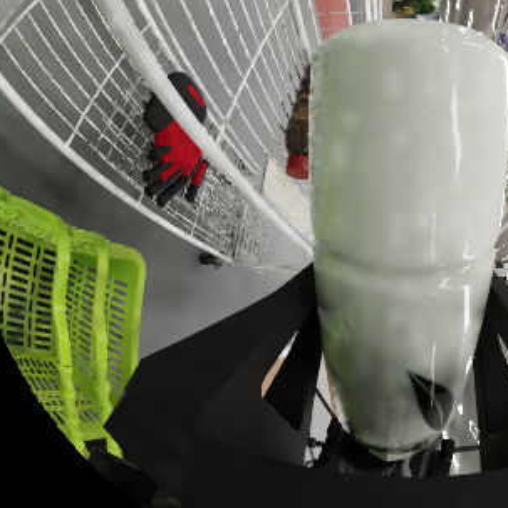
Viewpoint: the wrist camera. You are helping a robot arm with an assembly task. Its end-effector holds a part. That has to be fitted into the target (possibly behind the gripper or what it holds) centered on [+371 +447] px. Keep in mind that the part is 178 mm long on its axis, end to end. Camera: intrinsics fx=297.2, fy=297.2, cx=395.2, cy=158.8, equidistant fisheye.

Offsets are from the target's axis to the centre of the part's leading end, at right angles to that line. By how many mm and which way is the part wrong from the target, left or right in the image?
10.4 mm right

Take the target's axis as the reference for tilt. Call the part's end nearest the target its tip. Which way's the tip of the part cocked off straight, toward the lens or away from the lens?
Away

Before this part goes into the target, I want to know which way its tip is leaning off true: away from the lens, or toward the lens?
Away from the lens

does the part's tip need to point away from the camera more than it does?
no
